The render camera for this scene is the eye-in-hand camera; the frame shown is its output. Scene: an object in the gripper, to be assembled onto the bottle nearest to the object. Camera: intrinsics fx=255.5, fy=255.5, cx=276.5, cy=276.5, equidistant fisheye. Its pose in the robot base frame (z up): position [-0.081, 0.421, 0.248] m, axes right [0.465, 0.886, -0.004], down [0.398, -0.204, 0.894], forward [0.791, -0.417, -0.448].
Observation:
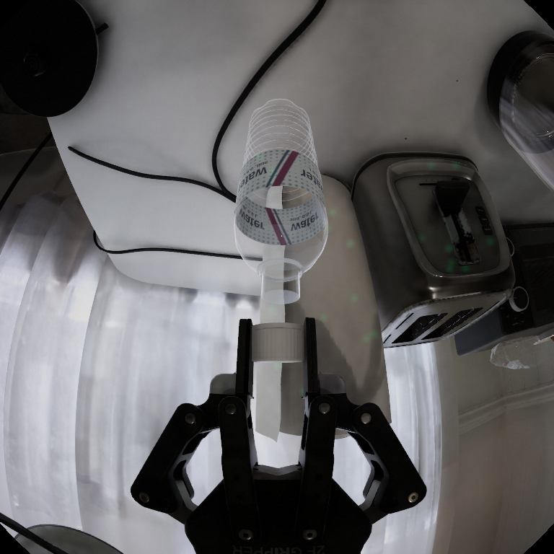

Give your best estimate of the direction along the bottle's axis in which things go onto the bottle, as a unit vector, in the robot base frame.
[0.00, 0.00, -1.00]

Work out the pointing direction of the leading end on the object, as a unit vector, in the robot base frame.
[-0.09, 0.03, -1.00]

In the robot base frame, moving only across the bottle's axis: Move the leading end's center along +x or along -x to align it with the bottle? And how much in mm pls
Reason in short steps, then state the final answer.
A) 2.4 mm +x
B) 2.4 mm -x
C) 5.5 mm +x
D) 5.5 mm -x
Move right ≈ 1.6 mm, along [0.46, 0.89, 0.00]
Move to the far side ≈ 5.3 mm, along [0.89, -0.46, 0.00]
x: 1.6 × 0.46 + 5.3 × 0.89 = 5.5 mm
Answer: C

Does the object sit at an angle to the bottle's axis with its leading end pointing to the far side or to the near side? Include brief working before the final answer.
If it were straight, the object would be seen about 75° from end-on
It's seen about 80° from end-on
Its back end leans 80 - 75 = 5° to the far side, so its leading end points to the near side
Answer: near side

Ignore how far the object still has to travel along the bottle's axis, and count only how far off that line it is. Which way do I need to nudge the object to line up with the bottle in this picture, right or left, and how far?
Right, 1.6 mm

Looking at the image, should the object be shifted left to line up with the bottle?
No

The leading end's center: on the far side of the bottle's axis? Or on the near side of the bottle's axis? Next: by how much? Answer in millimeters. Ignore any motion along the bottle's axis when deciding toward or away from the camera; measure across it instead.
5.3 mm to the near side

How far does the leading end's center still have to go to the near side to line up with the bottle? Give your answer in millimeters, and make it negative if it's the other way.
-5.3

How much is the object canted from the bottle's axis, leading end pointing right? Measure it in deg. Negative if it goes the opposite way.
-1

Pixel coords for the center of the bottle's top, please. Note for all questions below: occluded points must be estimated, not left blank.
(280, 297)

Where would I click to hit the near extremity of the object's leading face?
(277, 322)

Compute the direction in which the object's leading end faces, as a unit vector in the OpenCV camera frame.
[-0.01, -0.93, 0.37]

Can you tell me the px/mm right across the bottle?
1.7

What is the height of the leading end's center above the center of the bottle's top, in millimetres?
19.2

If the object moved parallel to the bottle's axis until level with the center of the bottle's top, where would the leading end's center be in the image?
(277, 294)

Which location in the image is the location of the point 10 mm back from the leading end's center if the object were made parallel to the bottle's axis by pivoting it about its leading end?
(277, 346)

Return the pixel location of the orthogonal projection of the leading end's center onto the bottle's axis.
(280, 330)
